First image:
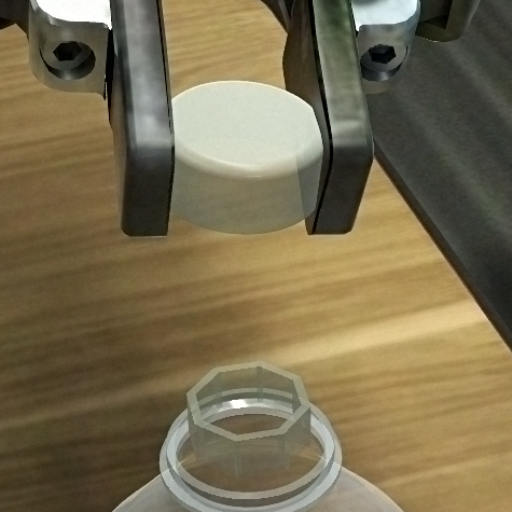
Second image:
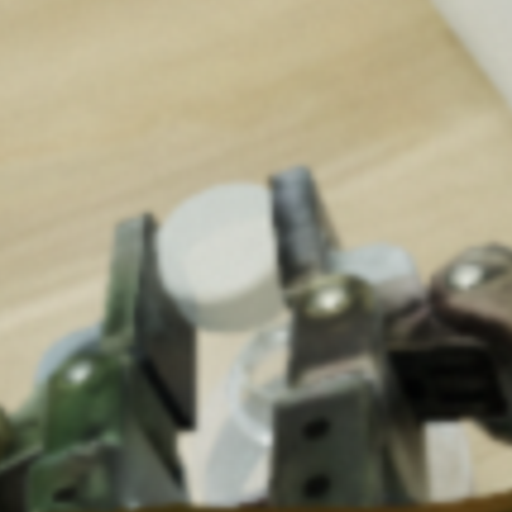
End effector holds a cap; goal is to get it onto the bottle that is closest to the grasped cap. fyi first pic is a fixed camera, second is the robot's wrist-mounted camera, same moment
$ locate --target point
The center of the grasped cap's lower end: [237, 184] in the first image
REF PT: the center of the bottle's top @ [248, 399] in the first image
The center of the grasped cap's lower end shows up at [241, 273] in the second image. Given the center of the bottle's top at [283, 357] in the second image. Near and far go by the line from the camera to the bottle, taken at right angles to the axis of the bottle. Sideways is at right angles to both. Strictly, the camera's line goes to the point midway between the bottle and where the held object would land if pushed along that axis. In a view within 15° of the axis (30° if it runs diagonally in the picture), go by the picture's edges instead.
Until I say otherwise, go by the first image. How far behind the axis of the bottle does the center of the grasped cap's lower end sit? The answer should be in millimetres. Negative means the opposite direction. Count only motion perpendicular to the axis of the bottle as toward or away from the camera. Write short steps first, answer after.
The first image: leading end at [237, 184], bottle at [248, 399]
The second image: leading end at [241, 273], bottle at [283, 357]
Let g be the gap along the axis, d the offset away from the first image's camera, and s the offset to the right in the first image
s ≈ -0.6 mm
In the first image it looks 32.5 mm out along the axis: 0.77 g + 0.64 d = 32.5
In the second image it looks 16.7 mm out along the axis: 0.53 g - 0.81 d + 0.24 s = 16.7
Solving: g = 38.5 mm, d = 4.4 mm
So: 4.4
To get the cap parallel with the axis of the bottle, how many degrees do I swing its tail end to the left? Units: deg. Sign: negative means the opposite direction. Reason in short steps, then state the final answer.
Leading end at [237, 184]
10 mm back along its center line: [242, 129]
If it were straight, that would be at [235, 128]
The difference has a component of 6.7 px to the right
At about 6.76 px/mm, that's 6.7 / 6.76 = 1.0 mm
Its tail end leans asin(1.0 / 10) = 6° that way, so its leading end points to the left
So: 6
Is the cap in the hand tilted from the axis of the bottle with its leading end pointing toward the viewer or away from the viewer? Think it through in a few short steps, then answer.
If it were straight, the cap would be seen about 57° from end-on
It's seen about 55° from end-on
Its tail end leans 57 - 55 = 2° toward the viewer, so its leading end points away from the viewer
So: Away
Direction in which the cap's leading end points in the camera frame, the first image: [-0.12, 0.81, 0.58]
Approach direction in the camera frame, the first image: [-0.02, 0.83, 0.56]
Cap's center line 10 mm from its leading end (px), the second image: [221, 241]
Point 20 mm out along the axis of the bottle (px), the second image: [261, 307]
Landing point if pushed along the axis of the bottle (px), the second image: [288, 376]
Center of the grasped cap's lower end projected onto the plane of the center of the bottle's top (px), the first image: [244, 382]
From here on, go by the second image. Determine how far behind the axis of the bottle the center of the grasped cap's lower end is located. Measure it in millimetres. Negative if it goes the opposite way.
-4.5
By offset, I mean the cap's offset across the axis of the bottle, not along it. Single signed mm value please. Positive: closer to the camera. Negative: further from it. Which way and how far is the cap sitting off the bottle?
4.5
